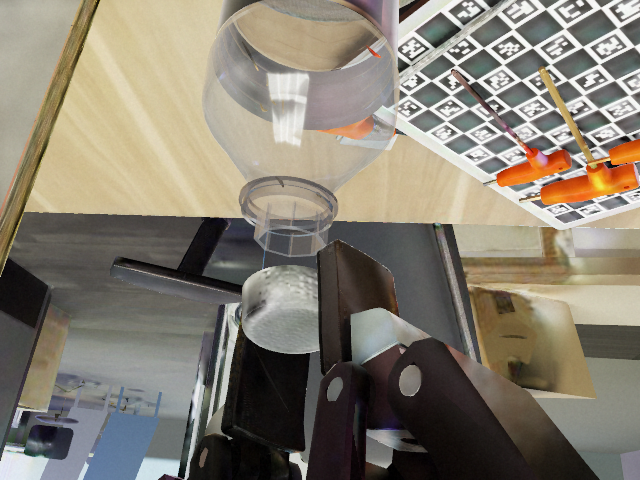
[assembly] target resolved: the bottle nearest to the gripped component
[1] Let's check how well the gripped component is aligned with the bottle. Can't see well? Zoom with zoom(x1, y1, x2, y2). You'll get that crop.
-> zoom(190, 160, 380, 350)
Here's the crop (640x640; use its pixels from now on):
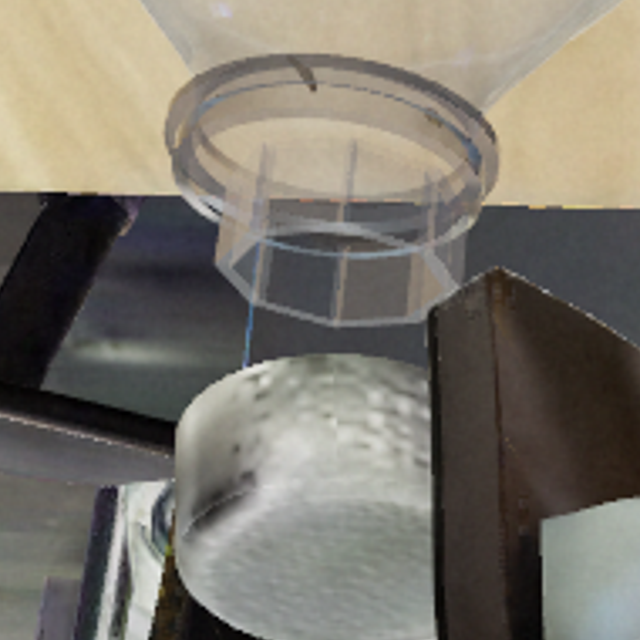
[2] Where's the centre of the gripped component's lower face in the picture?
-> (342, 452)
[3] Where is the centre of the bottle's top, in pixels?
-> (339, 277)
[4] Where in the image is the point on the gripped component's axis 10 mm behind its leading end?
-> (340, 561)
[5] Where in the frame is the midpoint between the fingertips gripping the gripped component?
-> (417, 433)
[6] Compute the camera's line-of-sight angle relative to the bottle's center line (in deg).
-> 65.0 degrees
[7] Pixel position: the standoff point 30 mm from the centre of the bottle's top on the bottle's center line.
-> (298, 618)
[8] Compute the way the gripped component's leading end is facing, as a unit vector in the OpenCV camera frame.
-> [-0.01, -0.77, 0.64]
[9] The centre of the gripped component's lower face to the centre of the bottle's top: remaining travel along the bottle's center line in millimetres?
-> 17.9 mm
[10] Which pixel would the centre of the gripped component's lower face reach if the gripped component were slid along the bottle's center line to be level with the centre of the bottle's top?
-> (365, 251)
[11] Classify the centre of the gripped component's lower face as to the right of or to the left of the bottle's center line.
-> Right
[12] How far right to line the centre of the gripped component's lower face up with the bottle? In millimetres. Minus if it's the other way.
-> -2.0
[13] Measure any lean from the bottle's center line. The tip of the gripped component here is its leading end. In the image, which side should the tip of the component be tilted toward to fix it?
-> Right
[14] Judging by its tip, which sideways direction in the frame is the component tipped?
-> Left
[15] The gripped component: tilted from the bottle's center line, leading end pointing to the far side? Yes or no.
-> Yes
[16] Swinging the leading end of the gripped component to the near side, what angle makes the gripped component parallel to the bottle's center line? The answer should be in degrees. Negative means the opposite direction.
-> 14.9
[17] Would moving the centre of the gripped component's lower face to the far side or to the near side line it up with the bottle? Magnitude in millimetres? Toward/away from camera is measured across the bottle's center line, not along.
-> Far side, 5.8 mm
